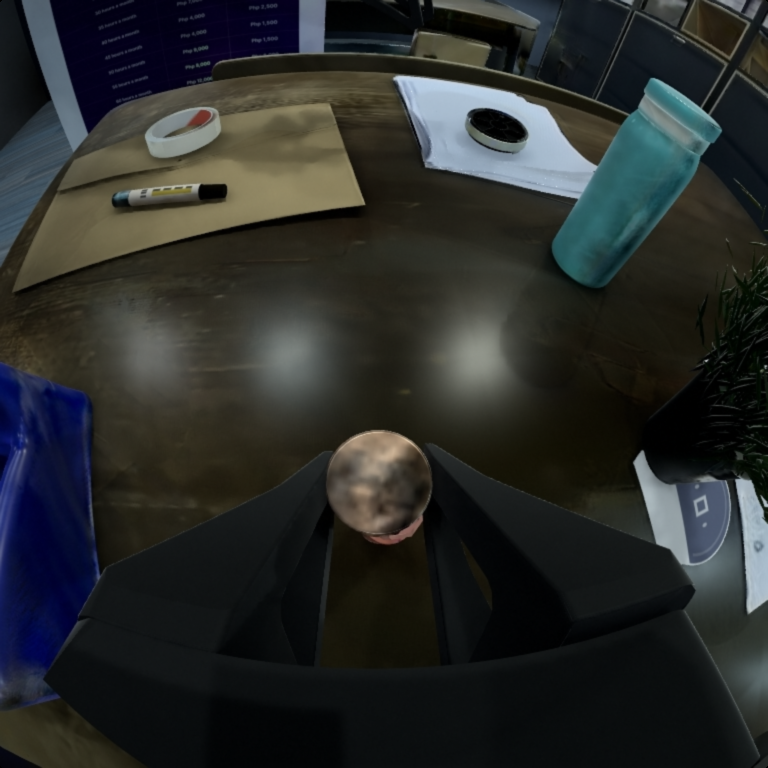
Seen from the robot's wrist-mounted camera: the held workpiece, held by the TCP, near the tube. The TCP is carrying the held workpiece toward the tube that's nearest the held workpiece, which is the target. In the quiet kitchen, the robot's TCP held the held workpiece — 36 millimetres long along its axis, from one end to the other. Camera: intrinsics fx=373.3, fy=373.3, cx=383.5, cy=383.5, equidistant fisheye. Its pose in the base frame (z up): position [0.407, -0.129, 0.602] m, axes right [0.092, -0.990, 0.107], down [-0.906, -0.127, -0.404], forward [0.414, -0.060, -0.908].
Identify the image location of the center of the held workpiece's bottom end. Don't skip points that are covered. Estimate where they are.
(378, 498)

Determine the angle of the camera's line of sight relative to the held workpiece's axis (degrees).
7°

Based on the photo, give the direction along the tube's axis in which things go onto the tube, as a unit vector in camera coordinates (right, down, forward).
[-0.11, 0.40, 0.91]

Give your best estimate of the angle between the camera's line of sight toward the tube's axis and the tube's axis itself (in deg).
9°

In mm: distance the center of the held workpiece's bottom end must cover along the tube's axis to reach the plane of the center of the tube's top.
Can't tell exactly from nearly end-on: probably 16 to 32 mm. A look from the side would help.

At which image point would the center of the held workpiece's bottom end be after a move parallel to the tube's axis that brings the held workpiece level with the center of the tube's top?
(372, 505)

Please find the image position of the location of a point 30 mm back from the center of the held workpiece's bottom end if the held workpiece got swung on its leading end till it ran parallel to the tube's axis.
(389, 485)

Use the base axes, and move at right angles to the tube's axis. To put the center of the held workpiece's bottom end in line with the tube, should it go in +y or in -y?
-y

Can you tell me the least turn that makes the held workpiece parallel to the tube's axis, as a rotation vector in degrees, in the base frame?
[5, 0, 0]

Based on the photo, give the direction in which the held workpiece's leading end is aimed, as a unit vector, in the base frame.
[0.00, -0.09, -1.00]

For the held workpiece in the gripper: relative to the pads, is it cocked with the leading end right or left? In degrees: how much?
right, 1°

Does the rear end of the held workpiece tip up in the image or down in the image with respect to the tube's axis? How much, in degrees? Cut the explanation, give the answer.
0°

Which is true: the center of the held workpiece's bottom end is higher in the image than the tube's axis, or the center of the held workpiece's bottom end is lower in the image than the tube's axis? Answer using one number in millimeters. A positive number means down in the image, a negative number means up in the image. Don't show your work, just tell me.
-3.5

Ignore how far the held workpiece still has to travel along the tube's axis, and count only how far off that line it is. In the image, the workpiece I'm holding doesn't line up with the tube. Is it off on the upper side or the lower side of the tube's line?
upper

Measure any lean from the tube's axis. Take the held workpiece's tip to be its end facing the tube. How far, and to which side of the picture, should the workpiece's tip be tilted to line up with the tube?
5° to the left

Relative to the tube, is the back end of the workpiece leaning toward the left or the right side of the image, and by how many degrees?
Toward the left side, 5 degrees
